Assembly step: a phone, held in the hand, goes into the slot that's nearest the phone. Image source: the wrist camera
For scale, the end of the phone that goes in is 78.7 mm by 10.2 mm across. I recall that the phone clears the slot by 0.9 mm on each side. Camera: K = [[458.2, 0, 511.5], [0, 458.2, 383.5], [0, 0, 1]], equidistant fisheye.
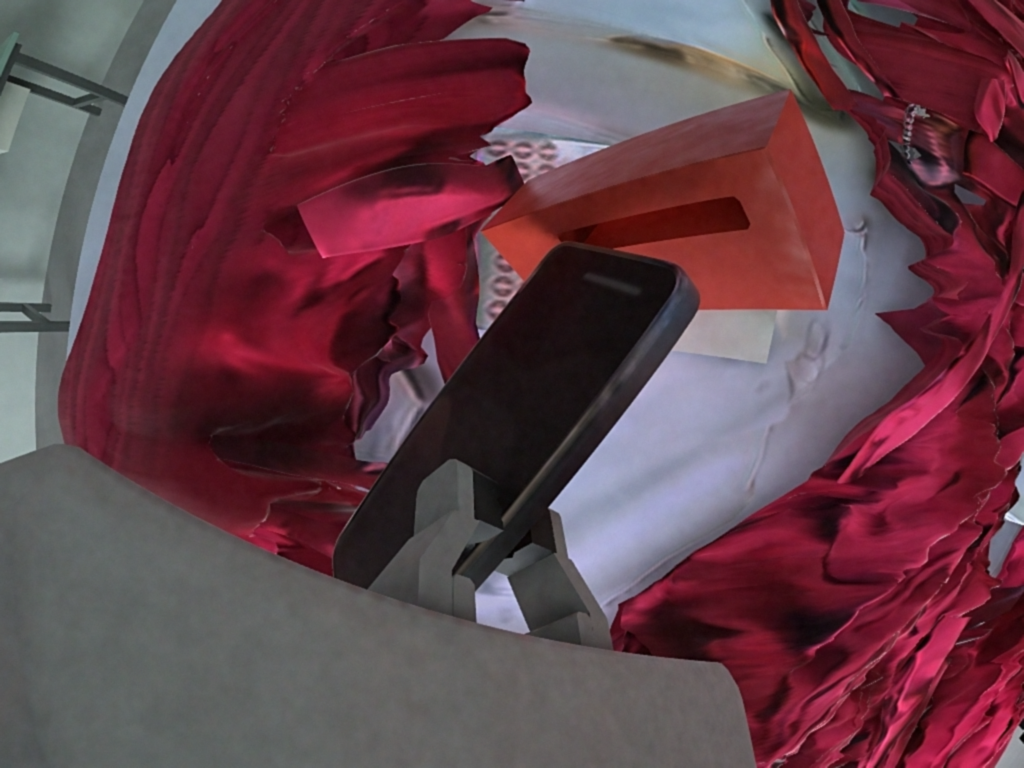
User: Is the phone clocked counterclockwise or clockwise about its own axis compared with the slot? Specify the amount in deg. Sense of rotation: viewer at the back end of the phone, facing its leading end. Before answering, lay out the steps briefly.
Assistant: Across its leading end, its midline runs from [612, 246] to [630, 265]
Matched to the slot, that would run from [612, 246] to [630, 265]
So it's rolled about 0°
Answer: 0°
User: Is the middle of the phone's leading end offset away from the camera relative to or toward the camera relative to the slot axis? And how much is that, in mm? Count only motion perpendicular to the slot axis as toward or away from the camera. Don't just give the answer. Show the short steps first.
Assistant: Leading end at [621, 256], slot at [639, 229]
Gap along the axis ≈ 14.4 mm
Pushed straight in, it lands at [640, 229]
Its miss has a component of 0.4 px toward the camera
Scale that way ≈ 1.92 px/mm
Offset = 0.4 / 1.92 = 0.2 mm
Answer: toward, 0.2 mm
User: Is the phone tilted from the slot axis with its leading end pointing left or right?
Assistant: right
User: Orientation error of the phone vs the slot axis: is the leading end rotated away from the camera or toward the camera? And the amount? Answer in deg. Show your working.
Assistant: If it were straight, the phone would be seen about 52° from end-on
It's seen about 73° from end-on
Its back end leans 73 - 52 = 21° away from the camera, so its leading end points toward the camera
Answer: toward, 21°
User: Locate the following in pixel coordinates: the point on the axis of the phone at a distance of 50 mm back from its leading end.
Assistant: [527, 380]
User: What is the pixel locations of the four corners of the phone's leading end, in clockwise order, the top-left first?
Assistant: [563, 237], [683, 261], [702, 284], [580, 254]
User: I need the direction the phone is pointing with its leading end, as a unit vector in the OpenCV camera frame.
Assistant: [0.60, -0.79, -0.07]
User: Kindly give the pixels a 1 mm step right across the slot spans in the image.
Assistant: 3.0
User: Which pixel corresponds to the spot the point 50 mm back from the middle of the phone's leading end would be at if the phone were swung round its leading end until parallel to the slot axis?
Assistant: [538, 376]
